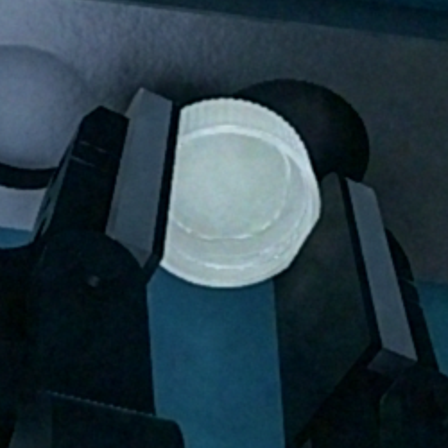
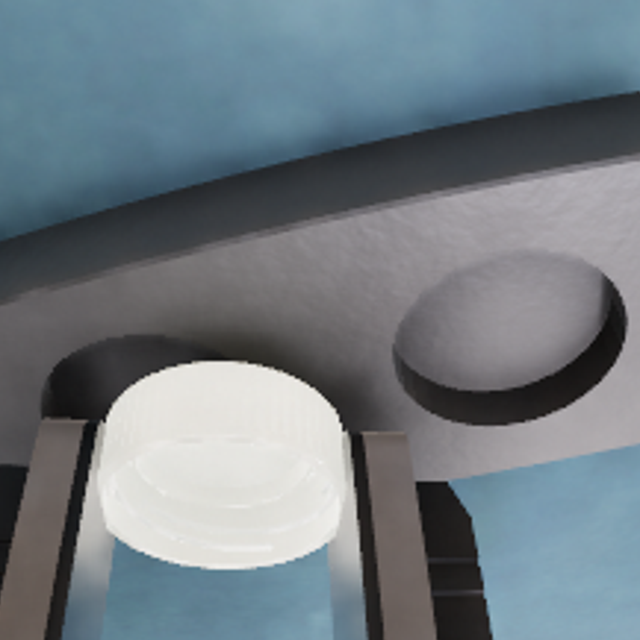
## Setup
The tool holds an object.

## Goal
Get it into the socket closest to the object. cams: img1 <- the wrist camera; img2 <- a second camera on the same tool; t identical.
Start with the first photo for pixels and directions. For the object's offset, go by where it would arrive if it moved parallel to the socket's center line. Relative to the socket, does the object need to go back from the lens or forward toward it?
Back from the lens, 0.8 mm.
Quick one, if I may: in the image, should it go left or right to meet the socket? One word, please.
right
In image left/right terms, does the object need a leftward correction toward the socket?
No
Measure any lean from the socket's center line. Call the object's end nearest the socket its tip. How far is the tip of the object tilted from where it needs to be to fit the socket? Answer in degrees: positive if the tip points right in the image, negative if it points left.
-3°
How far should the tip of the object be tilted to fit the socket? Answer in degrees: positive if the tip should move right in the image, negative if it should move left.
+3°
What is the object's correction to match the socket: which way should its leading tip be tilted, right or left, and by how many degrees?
Right, 3 degrees
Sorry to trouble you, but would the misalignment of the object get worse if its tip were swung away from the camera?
Yes
